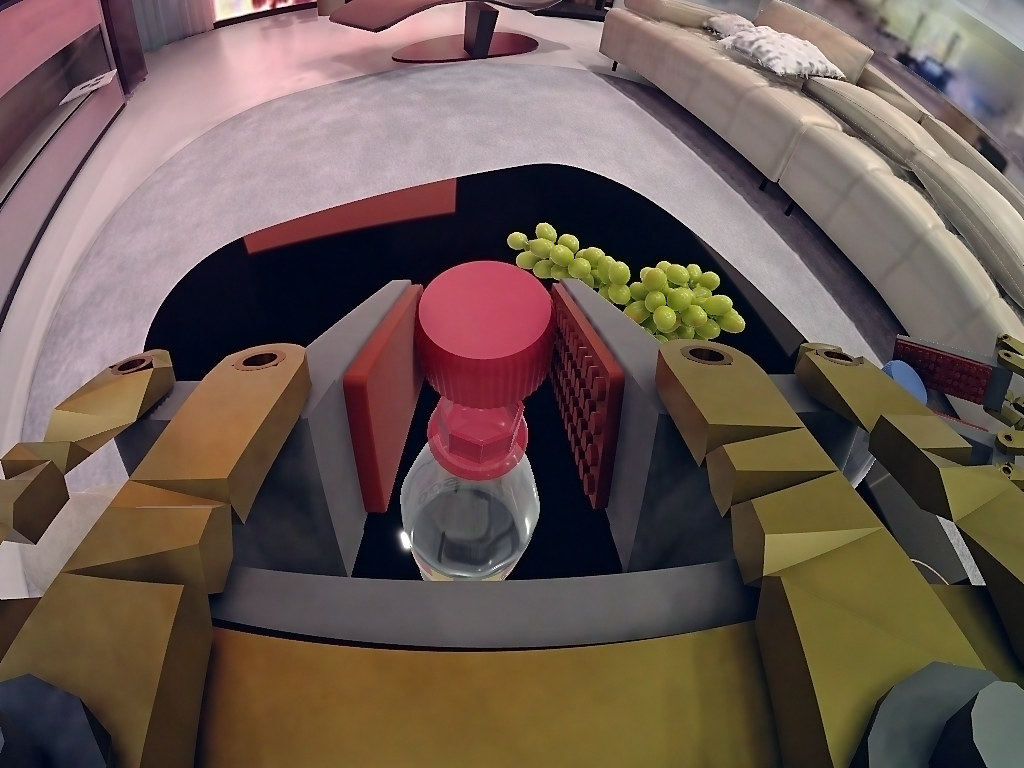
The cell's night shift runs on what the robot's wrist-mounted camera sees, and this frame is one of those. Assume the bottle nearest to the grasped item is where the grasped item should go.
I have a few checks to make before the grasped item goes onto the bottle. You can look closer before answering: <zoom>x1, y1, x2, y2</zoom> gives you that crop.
<zoom>380, 250, 610, 480</zoom>
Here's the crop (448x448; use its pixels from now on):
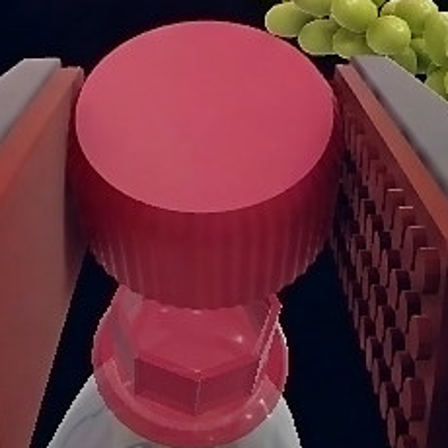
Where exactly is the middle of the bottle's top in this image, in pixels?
(196, 304)
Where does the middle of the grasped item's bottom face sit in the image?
(206, 198)
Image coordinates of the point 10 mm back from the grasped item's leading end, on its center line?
(205, 144)
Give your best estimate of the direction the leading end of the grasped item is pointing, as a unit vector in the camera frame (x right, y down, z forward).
[-0.03, 0.54, 0.84]
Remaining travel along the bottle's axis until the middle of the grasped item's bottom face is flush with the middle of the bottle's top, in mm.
29.0 mm
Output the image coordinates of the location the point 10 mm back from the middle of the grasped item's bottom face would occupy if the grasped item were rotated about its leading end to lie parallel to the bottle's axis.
(213, 143)
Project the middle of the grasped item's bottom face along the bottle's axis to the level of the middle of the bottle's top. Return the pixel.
(192, 320)
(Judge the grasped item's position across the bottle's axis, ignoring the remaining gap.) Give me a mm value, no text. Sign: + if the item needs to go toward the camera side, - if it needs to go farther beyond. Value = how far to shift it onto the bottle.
-2.8
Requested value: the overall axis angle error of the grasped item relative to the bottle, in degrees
5
